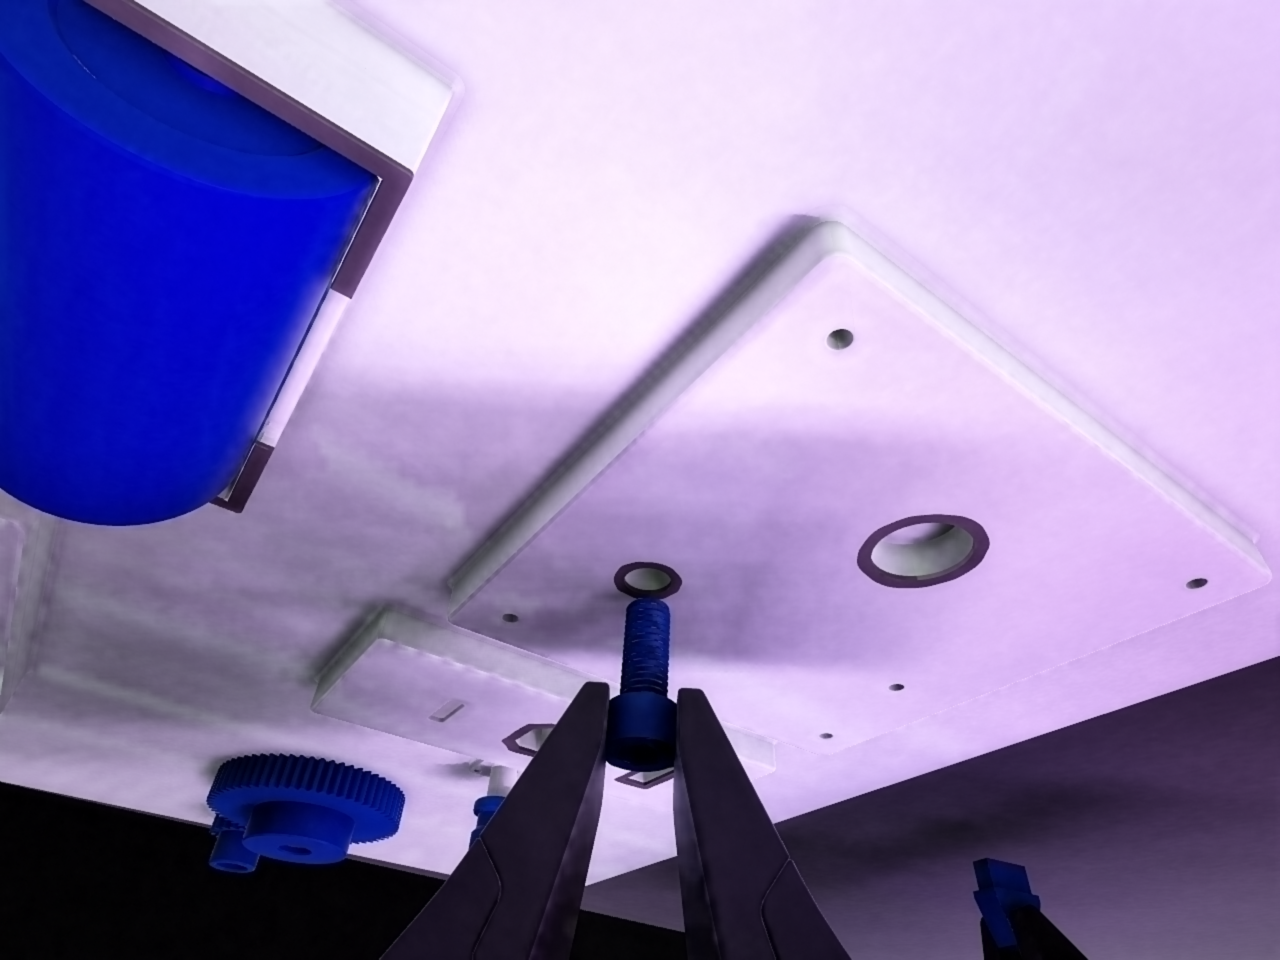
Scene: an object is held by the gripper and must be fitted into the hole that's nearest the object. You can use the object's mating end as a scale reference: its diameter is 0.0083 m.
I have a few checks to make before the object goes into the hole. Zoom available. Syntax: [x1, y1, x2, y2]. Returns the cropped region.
[540, 530, 820, 810]
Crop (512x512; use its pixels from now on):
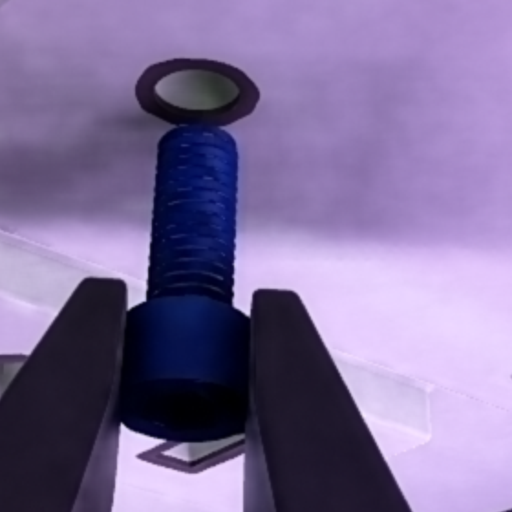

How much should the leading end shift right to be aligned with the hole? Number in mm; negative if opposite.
-0.4

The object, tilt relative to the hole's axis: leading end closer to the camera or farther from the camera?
farther

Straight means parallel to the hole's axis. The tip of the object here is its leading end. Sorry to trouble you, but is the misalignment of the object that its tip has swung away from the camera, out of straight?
Yes

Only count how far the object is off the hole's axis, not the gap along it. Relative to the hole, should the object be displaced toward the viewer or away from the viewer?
Toward the viewer

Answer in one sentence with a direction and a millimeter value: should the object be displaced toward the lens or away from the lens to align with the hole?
It should be displaced 3.2 mm toward the lens.
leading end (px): [198, 147]
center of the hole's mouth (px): [196, 94]
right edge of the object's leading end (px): [239, 149]
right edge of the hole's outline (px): [240, 96]
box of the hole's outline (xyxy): [154, 69, 239, 117]
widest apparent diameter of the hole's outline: 86 px
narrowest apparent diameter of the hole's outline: 47 px
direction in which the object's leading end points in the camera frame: [0.06, -0.71, 0.70]
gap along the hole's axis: 4.3 mm
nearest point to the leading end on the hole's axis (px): [195, 130]
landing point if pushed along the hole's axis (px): [199, 111]
